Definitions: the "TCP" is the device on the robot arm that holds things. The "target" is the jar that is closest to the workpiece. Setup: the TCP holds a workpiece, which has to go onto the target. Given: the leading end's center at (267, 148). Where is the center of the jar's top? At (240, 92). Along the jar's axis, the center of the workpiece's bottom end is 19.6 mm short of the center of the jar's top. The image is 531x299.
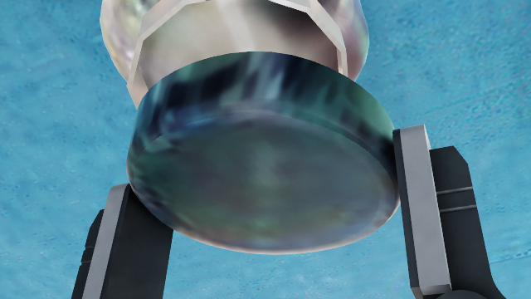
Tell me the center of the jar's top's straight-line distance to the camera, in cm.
14.8 cm
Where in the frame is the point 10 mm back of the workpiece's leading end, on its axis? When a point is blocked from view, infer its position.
(265, 181)
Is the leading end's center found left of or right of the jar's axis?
Right
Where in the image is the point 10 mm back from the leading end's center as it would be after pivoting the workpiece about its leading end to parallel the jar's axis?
(269, 177)
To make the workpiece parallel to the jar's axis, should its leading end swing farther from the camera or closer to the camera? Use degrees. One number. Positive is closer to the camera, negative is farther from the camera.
-11
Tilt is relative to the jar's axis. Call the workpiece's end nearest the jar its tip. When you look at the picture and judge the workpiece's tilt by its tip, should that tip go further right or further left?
The tip should go further left.
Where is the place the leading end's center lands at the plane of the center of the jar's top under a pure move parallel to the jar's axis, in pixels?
(264, 100)
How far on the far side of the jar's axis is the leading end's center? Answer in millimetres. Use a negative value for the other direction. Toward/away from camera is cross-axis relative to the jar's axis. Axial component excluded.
3
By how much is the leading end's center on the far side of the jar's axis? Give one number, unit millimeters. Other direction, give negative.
3
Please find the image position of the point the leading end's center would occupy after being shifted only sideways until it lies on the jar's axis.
(241, 140)
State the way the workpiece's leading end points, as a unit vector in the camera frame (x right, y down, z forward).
[0.04, -0.81, 0.58]
